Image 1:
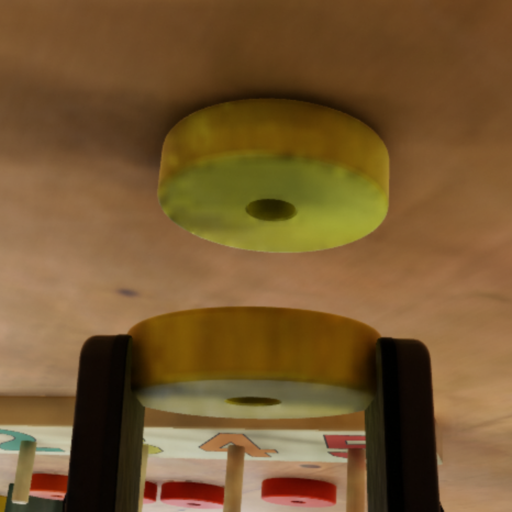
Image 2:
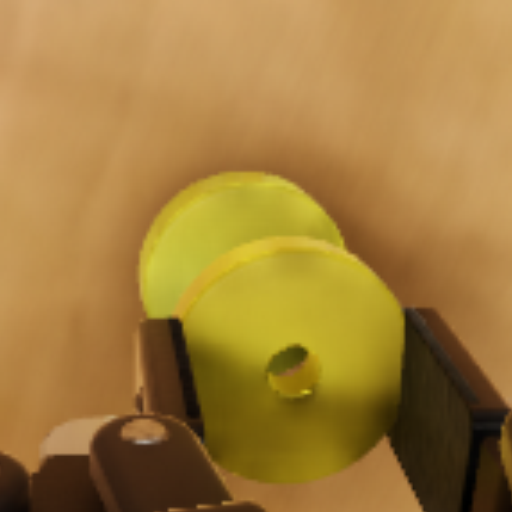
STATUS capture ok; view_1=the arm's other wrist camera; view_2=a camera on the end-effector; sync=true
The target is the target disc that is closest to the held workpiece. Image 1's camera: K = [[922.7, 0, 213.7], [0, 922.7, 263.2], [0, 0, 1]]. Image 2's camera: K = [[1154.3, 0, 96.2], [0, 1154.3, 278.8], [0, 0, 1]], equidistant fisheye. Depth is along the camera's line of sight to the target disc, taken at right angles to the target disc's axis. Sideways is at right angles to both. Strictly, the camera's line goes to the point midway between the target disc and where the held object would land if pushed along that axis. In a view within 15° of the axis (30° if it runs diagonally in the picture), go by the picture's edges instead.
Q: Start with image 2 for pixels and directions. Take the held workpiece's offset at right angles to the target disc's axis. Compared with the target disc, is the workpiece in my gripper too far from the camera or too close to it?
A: It's too far from the camera.

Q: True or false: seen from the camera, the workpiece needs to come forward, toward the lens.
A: True

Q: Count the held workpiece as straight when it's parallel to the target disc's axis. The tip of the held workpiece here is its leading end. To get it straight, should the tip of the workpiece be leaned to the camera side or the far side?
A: Lean it 5.3° to the camera side.

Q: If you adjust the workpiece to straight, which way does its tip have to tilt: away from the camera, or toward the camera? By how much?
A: Toward the camera, 5.3 degrees
